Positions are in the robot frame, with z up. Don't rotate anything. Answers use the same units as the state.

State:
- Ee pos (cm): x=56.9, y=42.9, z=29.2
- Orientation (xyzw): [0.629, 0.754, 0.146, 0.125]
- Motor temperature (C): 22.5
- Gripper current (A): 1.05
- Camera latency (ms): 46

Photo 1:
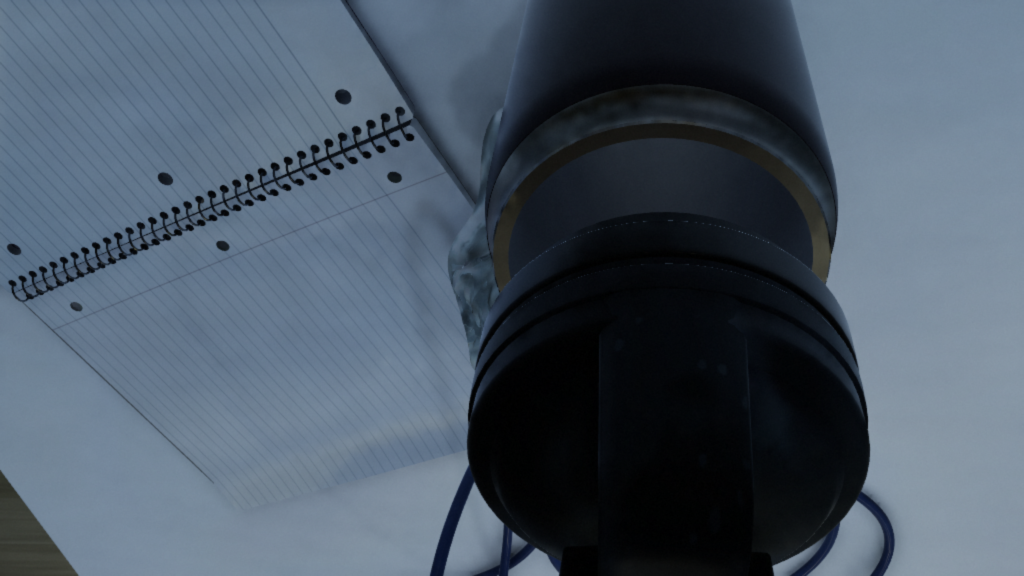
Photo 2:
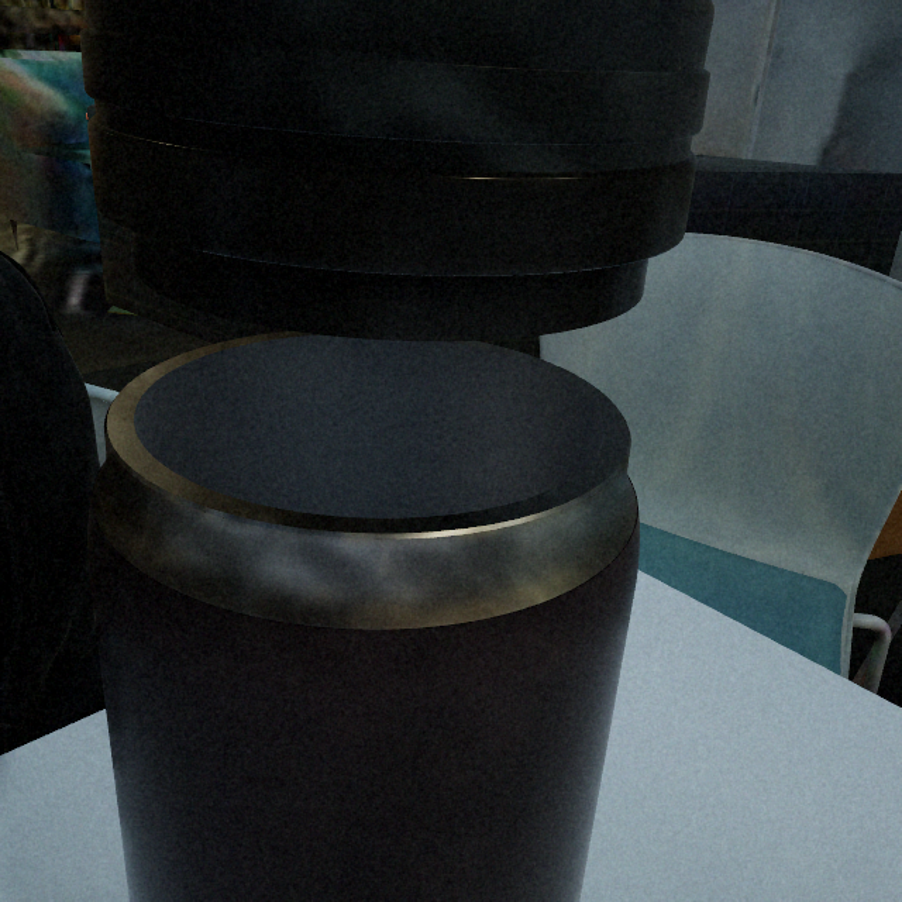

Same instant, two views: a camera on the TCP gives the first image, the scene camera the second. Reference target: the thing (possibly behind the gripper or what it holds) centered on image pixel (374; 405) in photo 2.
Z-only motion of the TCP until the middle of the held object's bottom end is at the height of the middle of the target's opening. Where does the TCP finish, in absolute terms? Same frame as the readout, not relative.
x=56.9, y=42.9, z=26.9
